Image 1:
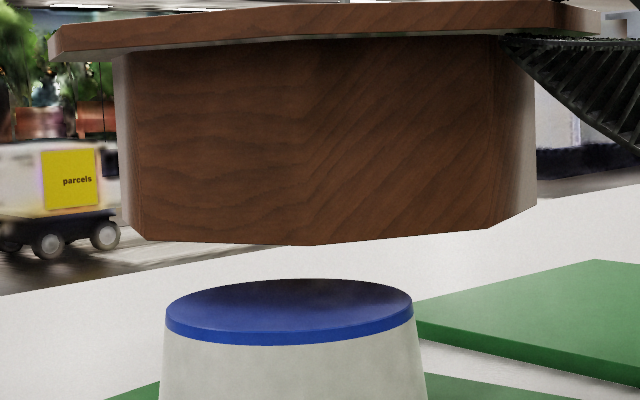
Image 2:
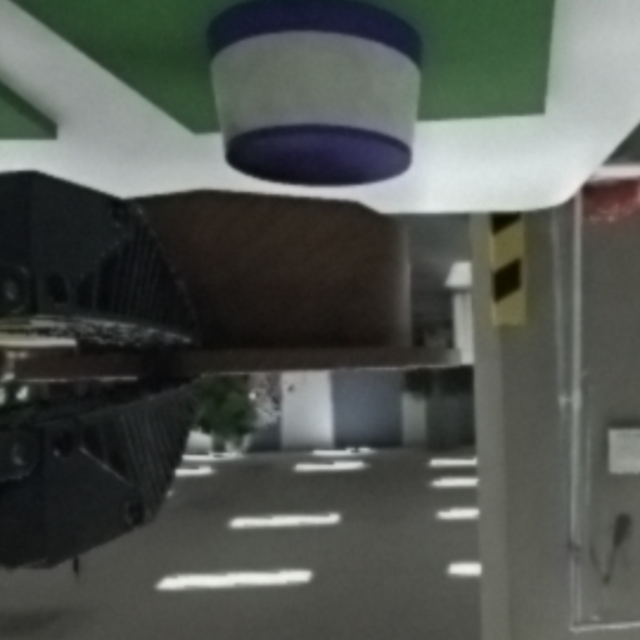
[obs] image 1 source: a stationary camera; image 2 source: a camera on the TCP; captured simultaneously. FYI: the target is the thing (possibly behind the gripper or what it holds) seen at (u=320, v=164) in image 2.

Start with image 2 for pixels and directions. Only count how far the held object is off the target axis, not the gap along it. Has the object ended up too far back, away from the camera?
Yes
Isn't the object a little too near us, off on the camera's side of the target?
No
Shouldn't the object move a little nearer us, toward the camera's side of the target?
Yes
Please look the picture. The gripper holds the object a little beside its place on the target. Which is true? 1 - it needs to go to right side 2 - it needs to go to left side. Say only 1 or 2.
1
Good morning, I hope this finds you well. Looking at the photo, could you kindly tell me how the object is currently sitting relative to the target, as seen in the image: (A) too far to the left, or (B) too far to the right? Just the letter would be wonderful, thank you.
A
